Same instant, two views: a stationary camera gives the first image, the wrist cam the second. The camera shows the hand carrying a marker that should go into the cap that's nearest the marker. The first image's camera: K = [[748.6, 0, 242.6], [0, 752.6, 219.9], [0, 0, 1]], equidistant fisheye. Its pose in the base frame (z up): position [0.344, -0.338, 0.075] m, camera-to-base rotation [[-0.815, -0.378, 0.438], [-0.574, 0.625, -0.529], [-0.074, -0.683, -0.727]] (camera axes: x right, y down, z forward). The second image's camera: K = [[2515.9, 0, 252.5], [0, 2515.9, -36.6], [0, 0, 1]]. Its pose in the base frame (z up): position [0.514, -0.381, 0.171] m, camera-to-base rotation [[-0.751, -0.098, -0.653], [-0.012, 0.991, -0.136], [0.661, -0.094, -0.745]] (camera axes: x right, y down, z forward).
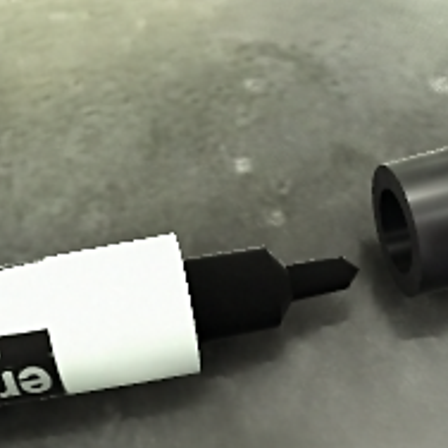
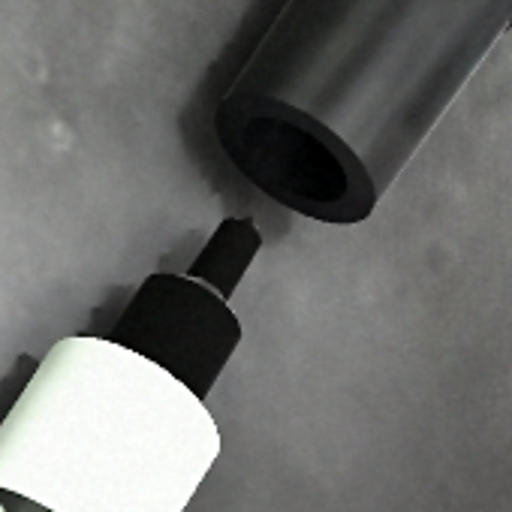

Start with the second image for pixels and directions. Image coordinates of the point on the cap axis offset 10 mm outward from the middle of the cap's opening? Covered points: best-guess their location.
[234, 244]

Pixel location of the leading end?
[252, 216]

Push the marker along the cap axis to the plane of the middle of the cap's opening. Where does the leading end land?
[281, 175]

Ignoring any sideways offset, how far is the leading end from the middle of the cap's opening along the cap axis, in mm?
5 mm

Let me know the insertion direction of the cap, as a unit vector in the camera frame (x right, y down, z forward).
[0.51, -0.68, 0.53]

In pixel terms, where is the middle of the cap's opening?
[294, 159]

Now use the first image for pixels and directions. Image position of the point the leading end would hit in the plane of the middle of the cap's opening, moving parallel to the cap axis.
[398, 259]

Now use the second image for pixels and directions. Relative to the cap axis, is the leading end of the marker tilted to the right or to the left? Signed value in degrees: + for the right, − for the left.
-2

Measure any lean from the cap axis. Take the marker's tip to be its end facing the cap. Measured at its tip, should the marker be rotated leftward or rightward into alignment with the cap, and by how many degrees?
Rightward, 2°

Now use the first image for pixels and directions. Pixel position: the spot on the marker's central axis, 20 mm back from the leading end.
[194, 301]

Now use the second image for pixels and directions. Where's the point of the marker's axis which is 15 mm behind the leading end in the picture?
[168, 347]

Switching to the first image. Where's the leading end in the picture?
[359, 269]

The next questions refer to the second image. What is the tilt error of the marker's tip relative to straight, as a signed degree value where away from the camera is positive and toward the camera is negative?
+4°

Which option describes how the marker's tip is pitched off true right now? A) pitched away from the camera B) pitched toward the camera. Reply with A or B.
A

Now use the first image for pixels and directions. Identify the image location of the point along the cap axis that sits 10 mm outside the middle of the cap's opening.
[315, 250]

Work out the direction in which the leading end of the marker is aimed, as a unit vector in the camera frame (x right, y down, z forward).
[0.97, -0.17, 0.15]

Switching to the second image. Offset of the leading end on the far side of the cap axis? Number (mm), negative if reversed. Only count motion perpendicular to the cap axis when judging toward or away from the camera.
4

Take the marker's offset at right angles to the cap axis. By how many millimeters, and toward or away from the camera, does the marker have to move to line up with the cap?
4 mm toward the camera.

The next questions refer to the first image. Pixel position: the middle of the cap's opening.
[395, 231]
